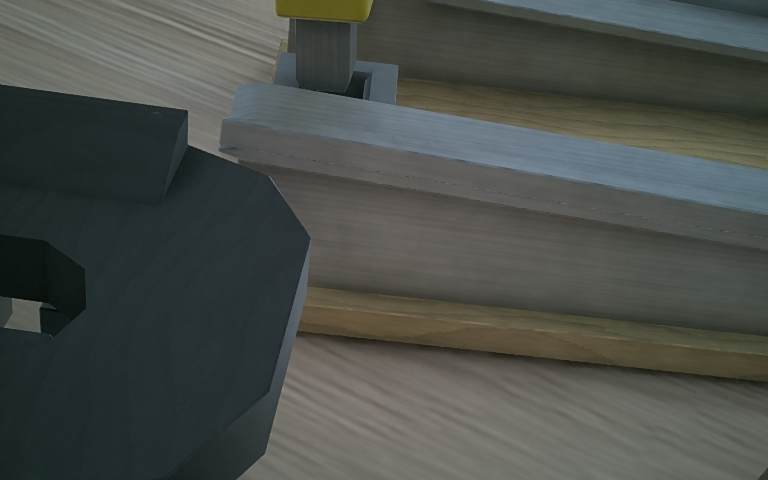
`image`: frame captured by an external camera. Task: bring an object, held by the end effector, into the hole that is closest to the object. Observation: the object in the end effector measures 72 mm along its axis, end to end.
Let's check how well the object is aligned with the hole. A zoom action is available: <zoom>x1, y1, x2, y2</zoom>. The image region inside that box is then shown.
<zoom>250, 0, 420, 170</zoom>
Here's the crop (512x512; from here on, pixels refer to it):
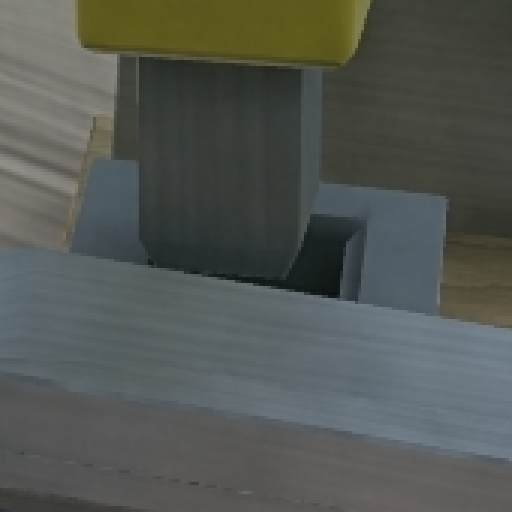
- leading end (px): (230, 248)
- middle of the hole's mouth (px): (256, 255)
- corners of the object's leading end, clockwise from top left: (170, 212), (310, 223), (291, 284), (146, 273)
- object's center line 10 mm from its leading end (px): (231, 124)
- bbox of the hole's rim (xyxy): [146, 200, 361, 312]
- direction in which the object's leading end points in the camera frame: [-0.03, 0.84, 0.54]
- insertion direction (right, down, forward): [-0.10, 0.83, 0.55]
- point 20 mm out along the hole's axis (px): (278, 8)
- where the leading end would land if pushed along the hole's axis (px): (228, 264)
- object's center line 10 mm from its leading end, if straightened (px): (240, 126)
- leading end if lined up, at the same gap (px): (257, 238)

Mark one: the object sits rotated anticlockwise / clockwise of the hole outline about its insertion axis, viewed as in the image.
clockwise

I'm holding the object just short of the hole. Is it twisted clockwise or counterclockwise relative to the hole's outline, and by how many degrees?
Clockwise, 4 degrees.

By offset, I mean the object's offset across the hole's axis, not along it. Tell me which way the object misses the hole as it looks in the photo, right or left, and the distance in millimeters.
Left, 2 millimeters

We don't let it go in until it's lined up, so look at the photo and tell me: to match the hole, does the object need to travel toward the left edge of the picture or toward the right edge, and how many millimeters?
Toward the right edge, 2 mm

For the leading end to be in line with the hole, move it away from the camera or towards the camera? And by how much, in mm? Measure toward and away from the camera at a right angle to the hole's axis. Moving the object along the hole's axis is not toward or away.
2 mm away

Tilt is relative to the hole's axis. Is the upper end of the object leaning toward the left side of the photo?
Yes

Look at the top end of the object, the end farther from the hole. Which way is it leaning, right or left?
Left

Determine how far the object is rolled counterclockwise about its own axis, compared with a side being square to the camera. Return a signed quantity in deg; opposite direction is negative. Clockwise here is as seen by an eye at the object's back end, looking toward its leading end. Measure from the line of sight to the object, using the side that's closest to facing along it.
-8
